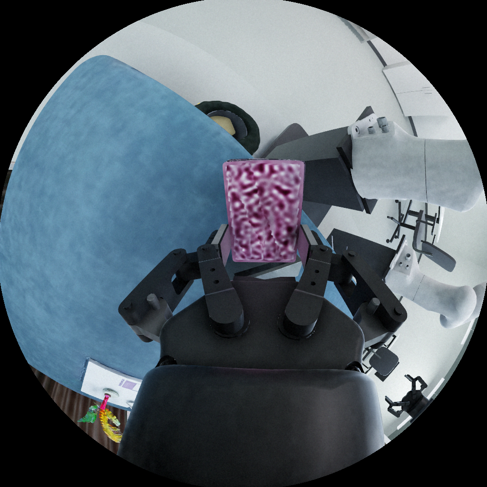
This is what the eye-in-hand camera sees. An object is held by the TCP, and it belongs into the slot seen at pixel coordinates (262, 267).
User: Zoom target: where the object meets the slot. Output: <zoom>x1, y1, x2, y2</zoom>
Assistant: <zoom>170, 120, 360, 310</zoom>
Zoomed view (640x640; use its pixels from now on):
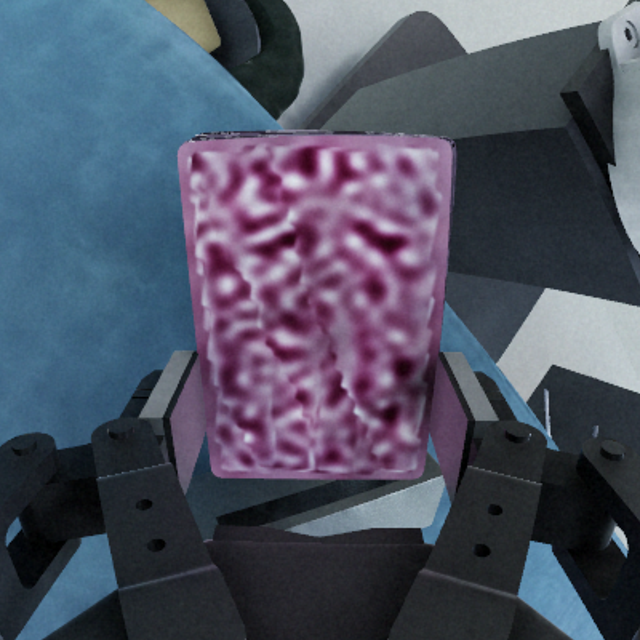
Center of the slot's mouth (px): (313, 498)
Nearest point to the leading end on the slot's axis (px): (318, 460)
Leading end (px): (317, 473)

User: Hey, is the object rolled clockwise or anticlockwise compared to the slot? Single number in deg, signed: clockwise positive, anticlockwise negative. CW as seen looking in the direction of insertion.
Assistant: +28

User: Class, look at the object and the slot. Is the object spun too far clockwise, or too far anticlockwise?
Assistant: clockwise
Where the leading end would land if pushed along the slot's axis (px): (312, 511)
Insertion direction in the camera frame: [0.00, 0.78, 0.63]

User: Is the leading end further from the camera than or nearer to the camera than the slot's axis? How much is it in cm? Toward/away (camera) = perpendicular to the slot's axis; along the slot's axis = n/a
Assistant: Nearer, 0.55 cm

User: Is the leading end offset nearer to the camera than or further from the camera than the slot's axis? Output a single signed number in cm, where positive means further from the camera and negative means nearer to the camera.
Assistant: -0.55
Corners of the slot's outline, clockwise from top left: (214, 517), (390, 463), (403, 478), (223, 537)
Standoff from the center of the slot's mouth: 1.60 cm
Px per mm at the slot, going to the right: 3.2

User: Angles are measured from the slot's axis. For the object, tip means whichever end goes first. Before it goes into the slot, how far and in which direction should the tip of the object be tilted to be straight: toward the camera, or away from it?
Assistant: 6° away from the camera
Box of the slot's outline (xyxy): [214, 463, 403, 537]
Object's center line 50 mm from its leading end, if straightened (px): (333, 316)
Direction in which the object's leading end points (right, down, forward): [0.05, 0.85, 0.53]
